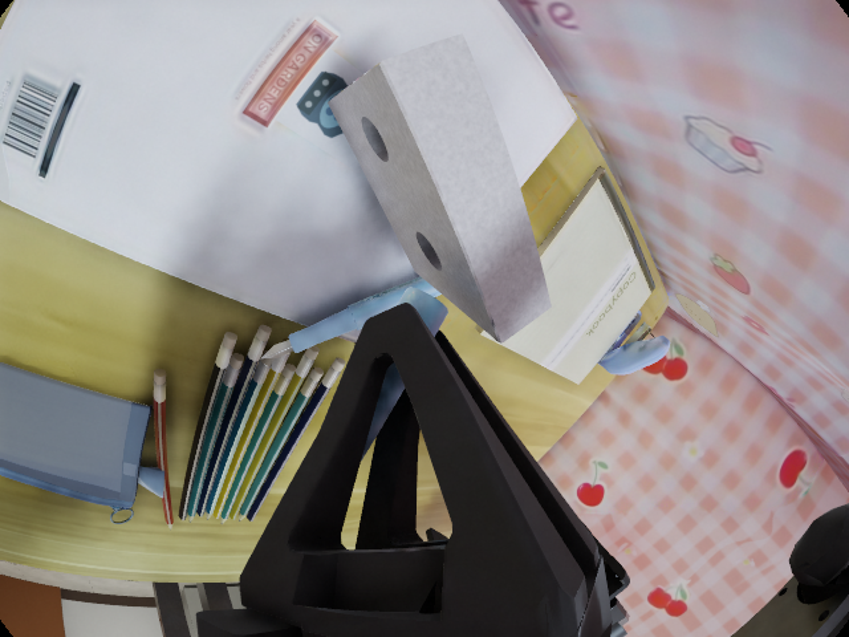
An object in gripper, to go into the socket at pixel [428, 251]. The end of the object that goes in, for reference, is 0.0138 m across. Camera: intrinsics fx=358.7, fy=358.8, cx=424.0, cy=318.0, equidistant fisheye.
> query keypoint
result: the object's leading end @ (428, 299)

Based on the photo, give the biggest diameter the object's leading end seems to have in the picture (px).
48 px
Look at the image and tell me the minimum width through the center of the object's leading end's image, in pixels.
10 px
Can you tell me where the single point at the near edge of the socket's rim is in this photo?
(432, 247)
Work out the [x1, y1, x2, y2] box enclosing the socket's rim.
[415, 231, 442, 271]
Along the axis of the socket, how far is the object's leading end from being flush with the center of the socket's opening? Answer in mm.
10 mm
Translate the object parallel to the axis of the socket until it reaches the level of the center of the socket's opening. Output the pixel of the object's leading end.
(457, 280)
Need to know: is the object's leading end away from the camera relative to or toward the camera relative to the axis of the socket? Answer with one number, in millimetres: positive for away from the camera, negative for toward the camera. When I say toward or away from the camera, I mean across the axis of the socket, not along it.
-11
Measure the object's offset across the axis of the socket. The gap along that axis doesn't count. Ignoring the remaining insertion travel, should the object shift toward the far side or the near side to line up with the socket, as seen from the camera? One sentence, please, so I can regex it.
It should shift toward the far side.
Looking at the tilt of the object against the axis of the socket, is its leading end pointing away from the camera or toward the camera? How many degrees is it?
Away, 6°
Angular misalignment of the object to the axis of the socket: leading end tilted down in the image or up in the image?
Up
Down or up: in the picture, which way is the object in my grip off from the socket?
down
